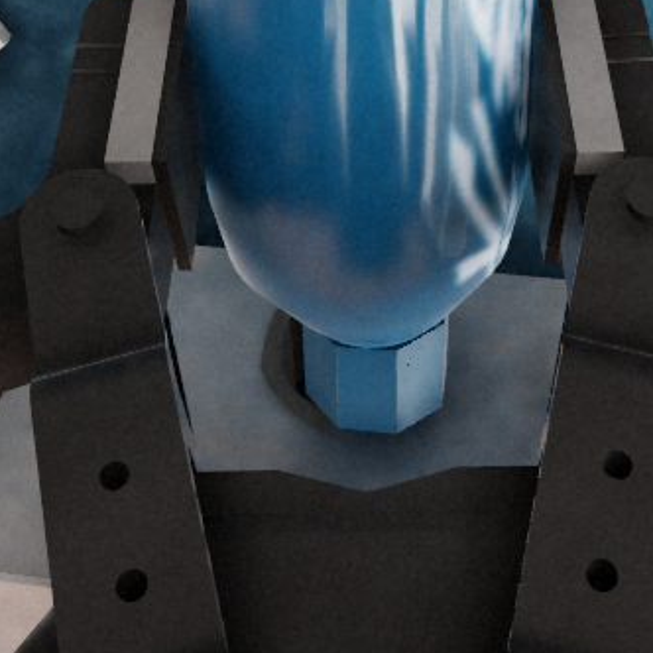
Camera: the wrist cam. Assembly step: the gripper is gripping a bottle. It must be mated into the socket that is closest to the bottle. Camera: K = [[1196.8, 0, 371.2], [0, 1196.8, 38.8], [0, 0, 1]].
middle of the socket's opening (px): [353, 348]
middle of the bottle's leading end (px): [377, 379]
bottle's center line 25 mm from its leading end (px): [373, 248]
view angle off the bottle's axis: 45°
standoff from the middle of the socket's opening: 2 mm
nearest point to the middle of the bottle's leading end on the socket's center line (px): [353, 341]
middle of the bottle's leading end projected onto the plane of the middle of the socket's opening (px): [377, 386]

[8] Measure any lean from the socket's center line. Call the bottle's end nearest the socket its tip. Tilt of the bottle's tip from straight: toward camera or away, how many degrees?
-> Toward, 9°

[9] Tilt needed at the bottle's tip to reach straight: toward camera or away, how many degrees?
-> Away, 9°

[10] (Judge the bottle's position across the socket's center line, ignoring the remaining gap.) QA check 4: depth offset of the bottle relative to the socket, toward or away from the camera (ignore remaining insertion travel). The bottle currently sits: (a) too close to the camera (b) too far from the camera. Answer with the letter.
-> a

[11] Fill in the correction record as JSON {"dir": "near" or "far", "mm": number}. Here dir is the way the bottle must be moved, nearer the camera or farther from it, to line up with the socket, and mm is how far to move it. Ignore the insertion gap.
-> {"dir": "far", "mm": 7}
